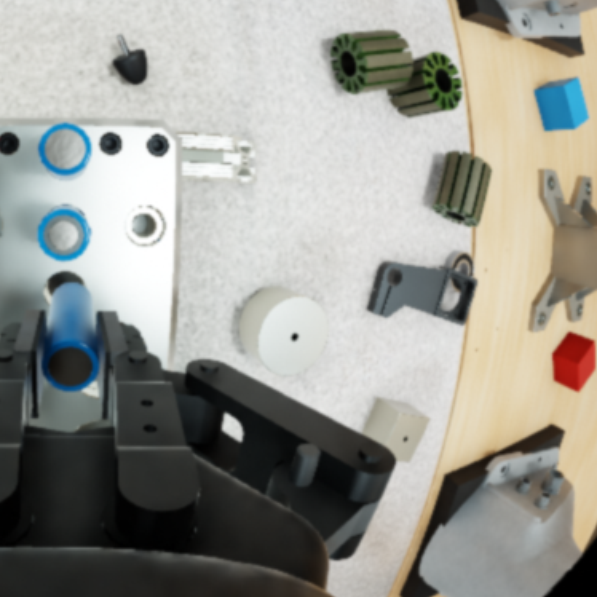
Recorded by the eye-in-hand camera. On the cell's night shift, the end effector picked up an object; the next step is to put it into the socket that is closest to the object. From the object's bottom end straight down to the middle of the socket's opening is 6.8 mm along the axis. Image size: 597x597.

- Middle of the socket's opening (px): [65, 292]
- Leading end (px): [71, 301]
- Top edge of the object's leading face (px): [72, 281]
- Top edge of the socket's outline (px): [65, 271]
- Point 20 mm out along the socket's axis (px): [65, 302]
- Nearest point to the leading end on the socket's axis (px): [65, 295]
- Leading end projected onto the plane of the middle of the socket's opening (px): [71, 298]

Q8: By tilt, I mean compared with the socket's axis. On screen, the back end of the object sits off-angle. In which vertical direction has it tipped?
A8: Down

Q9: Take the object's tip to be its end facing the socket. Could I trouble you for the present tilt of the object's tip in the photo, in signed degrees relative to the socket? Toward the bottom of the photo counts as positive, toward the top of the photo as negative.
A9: -6°

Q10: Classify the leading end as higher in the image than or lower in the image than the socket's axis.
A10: Lower
